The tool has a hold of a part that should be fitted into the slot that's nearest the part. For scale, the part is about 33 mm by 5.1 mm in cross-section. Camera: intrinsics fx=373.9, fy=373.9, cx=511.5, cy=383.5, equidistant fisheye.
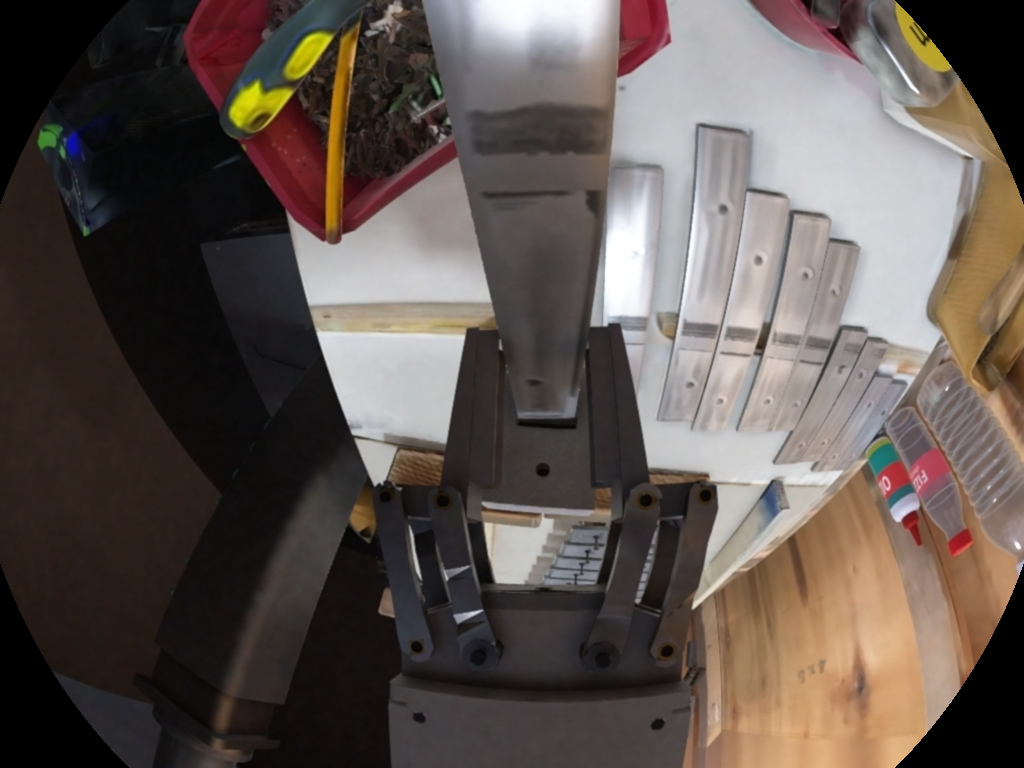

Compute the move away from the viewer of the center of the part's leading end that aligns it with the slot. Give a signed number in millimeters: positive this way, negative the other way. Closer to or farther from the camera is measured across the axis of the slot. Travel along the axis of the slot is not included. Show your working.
Leading end at (546, 413), slot at (546, 421)
Gap along the axis ≈ 3.6 mm
Pushed straight in, it lands at (546, 416)
Its miss has a component of 5.6 px away from the viewer
Scale that way ≈ 1.61 px/mm
Offset = 5.6 / 1.61 = 3.5 mm
Final answer: -3.5
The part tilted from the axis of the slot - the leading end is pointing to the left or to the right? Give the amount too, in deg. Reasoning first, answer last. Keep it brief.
Leading end at (546, 413)
50 mm back along its center line: (545, 375)
If it were straight, that would be at (545, 376)
The difference has a component of 0.2 px to the right
At about 2.19 px/mm, that's 0.2 / 2.19 = 0.1 mm
Its tail end leans asin(0.1 / 50) = 0° that way
Final answer: 0°
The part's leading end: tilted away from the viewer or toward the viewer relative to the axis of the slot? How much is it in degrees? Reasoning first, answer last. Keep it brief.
Leading end at (546, 413)
50 mm back along its center line: (545, 375)
If it were straight, that would be at (545, 376)
The difference has a component of 0.4 px away from the viewer
At about 1.97 px/mm, that's 0.4 / 1.97 = 0.2 mm
Its tail end leans asin(0.2 / 50) = 0° that way
Final answer: 0°
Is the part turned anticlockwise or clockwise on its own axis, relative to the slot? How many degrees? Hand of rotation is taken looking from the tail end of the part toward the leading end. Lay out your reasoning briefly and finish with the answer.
Across its leading end, its midline runs from (517, 414) to (574, 413)
Matched to the slot, that would run from (518, 412) to (574, 415)
So it's rolled about 5° anticlockwise
Final answer: Anticlockwise, 5°
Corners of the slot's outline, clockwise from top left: (516, 413), (577, 416), (577, 430), (515, 426)
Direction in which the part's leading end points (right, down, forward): [0.09, 0.42, 0.90]
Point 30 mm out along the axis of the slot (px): (546, 402)
